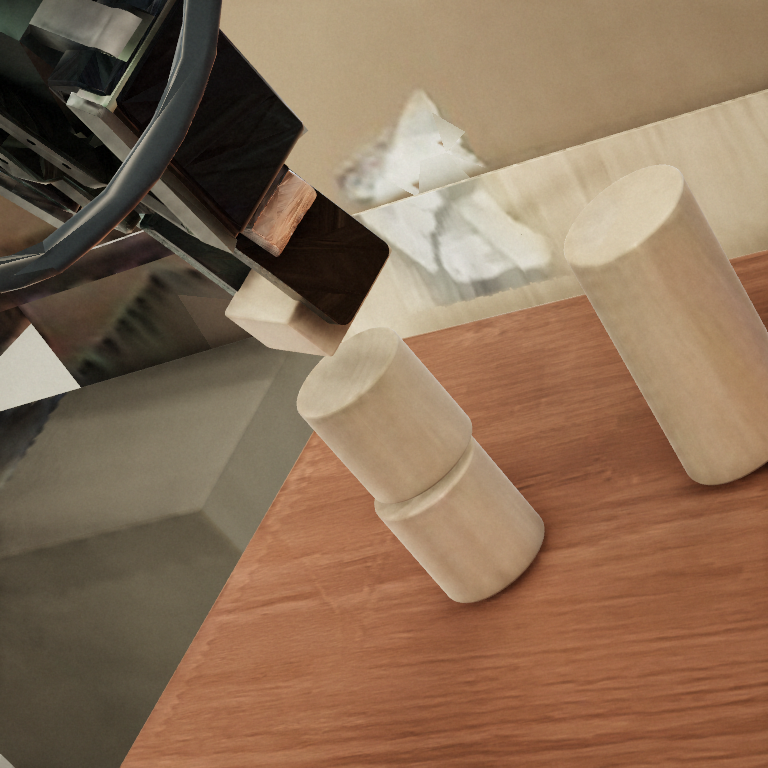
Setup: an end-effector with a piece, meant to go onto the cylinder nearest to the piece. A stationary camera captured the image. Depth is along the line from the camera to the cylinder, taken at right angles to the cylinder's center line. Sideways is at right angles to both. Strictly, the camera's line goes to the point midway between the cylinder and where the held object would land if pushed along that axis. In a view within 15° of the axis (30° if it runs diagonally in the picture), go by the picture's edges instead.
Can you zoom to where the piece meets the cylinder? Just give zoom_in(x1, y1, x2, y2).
zoom_in(230, 240, 520, 530)
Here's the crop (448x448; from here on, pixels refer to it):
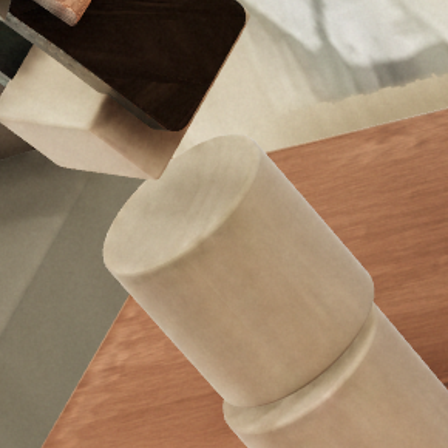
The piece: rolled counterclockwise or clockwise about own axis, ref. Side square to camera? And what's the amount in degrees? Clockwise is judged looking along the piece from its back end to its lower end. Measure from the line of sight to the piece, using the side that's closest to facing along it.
Counterclockwise, 14.9 degrees
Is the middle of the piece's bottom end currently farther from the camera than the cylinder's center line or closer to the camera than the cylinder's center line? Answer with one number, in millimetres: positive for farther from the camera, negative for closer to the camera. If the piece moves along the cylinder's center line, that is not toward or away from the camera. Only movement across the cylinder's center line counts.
1
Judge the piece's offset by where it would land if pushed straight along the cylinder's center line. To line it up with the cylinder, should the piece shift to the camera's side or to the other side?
the camera's side
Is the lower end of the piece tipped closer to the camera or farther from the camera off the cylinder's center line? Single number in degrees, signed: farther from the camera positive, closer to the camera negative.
3.6
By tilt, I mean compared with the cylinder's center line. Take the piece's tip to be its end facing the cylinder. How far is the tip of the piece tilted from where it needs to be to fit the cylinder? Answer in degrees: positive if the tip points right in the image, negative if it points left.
+11.1°
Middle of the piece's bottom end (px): (156, 90)
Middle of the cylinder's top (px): (178, 201)
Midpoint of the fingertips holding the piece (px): (147, 67)
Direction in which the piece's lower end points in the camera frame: [0.71, 0.52, 0.48]
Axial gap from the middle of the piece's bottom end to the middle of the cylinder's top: 15 mm
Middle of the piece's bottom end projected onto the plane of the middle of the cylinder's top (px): (218, 162)
